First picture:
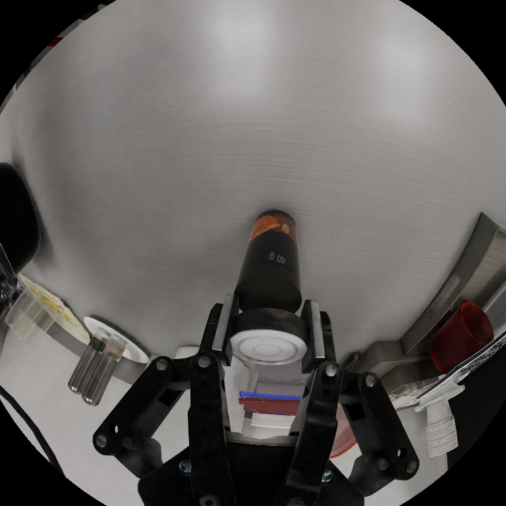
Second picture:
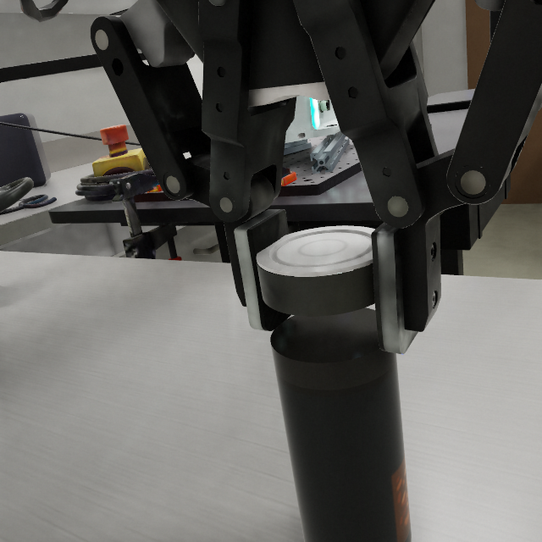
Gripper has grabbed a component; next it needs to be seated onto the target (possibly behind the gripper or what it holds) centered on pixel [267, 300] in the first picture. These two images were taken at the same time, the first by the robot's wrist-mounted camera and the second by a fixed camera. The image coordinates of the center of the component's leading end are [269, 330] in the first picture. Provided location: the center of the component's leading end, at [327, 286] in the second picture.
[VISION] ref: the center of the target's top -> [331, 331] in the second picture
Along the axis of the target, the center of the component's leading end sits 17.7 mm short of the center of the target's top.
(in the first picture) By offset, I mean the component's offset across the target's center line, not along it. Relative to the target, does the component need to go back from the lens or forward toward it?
Forward toward the lens, 3.7 mm.
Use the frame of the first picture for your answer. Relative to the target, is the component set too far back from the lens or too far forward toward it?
Too far back from the lens, 3.7 mm.
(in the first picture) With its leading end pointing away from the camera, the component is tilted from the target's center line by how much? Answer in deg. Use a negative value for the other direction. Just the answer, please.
-1
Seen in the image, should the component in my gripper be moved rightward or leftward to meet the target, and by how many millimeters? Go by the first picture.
Leftward, 2.8 mm
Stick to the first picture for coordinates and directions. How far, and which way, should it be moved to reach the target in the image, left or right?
2.8 mm left
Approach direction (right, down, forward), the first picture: [0.14, -0.59, 0.80]
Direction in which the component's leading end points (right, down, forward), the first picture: [0.12, -0.60, 0.79]
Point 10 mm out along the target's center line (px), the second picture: [327, 303]
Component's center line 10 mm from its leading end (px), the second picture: [323, 255]
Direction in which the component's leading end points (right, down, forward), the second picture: [0.15, 0.92, 0.35]
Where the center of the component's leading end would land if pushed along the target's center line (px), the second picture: [334, 337]
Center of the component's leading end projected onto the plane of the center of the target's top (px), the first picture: [271, 305]
